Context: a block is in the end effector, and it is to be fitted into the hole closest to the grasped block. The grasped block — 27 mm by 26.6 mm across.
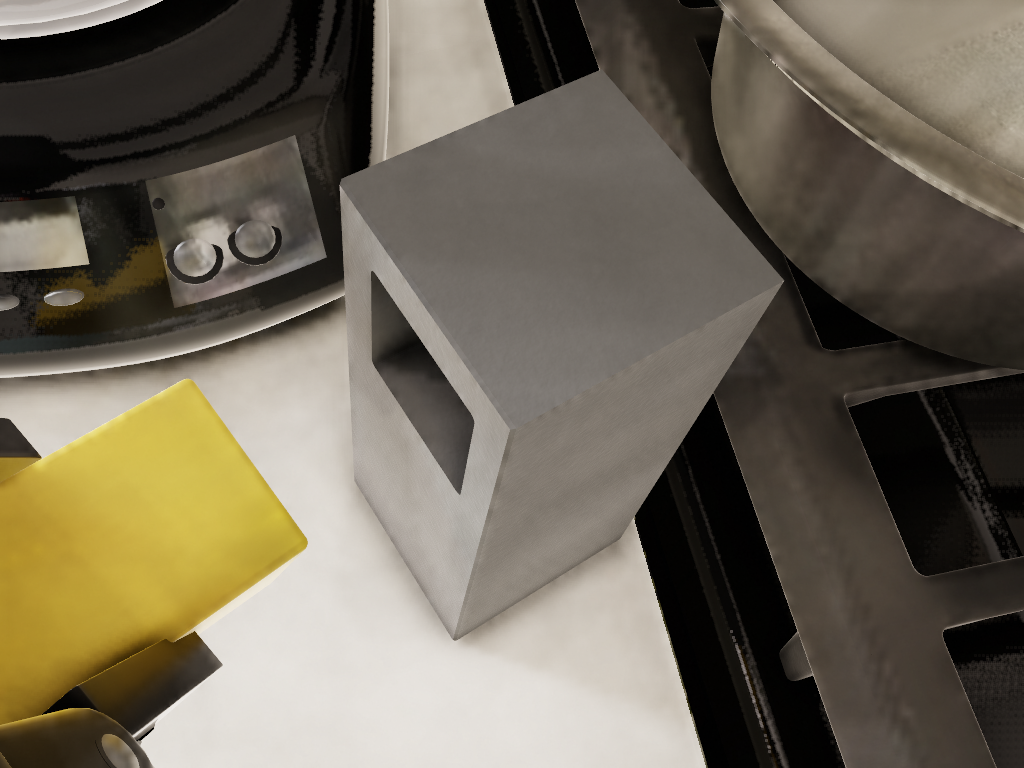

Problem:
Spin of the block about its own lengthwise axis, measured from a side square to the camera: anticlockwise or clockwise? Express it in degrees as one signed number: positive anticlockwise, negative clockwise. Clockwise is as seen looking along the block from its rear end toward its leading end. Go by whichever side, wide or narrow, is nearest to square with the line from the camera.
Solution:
8
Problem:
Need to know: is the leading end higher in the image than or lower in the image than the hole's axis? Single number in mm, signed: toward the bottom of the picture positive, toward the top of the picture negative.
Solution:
0.4
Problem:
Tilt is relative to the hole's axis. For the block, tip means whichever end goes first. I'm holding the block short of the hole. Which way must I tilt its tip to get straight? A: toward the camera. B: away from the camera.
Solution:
A
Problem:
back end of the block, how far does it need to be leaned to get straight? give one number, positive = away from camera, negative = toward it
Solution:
+10°
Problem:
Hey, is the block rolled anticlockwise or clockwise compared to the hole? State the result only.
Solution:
Clockwise
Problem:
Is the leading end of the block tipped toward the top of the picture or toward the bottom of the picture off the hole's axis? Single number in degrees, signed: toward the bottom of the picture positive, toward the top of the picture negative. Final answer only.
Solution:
-5
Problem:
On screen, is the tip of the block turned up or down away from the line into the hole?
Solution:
up
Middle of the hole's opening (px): (417, 388)
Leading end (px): (236, 484)
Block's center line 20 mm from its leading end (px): (103, 569)
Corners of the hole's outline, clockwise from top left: (371, 267), (475, 419), (460, 497), (371, 362)
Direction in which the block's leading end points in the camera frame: [0.71, -0.49, 0.50]
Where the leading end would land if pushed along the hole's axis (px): (419, 390)
